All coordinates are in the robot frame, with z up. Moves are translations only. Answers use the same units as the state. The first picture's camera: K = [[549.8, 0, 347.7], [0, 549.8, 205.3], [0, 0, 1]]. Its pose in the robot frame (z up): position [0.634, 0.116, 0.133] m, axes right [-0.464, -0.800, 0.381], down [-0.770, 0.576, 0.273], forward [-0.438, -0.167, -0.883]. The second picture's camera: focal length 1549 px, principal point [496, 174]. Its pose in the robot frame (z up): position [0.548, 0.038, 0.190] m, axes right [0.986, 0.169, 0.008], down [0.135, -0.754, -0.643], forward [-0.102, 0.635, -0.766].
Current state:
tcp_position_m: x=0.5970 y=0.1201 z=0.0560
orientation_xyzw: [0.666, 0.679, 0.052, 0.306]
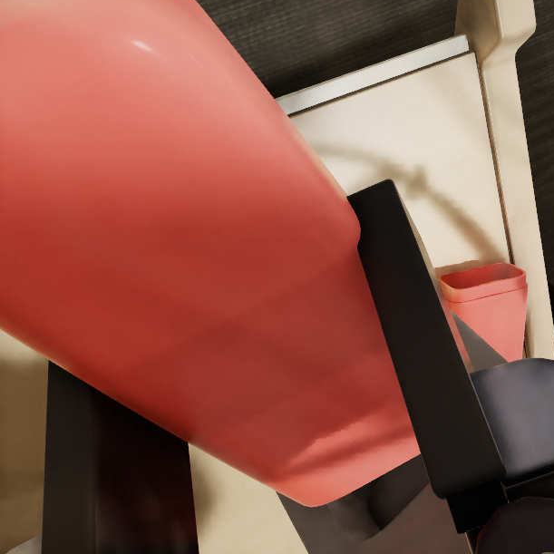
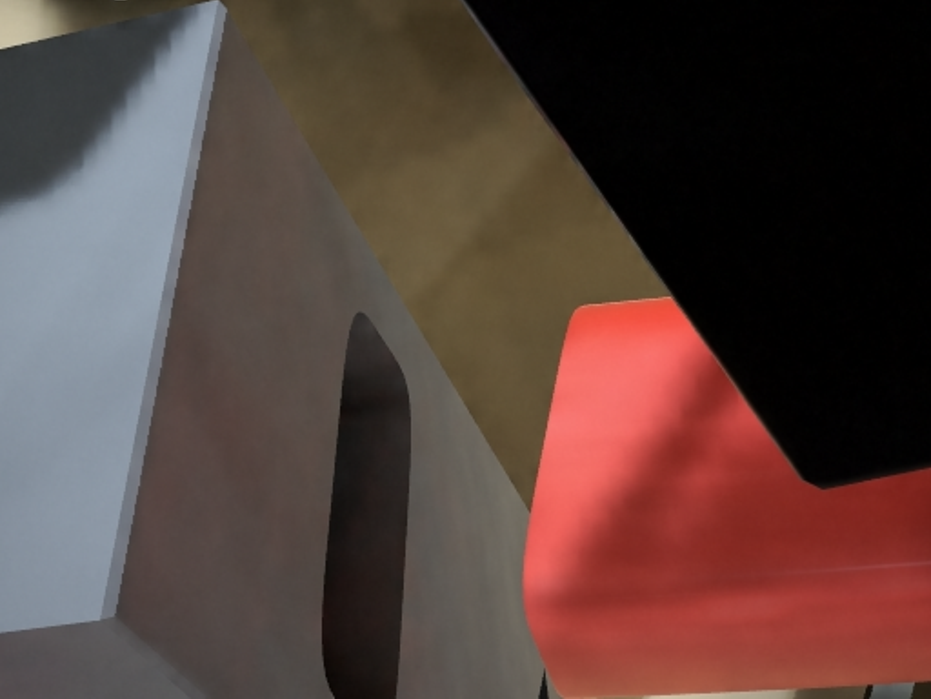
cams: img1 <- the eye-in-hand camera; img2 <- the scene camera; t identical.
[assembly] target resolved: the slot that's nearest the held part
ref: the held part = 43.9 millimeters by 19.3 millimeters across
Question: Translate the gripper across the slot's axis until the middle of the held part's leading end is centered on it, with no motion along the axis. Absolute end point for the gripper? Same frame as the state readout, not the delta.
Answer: x=0.5979 y=0.1226 z=0.0521
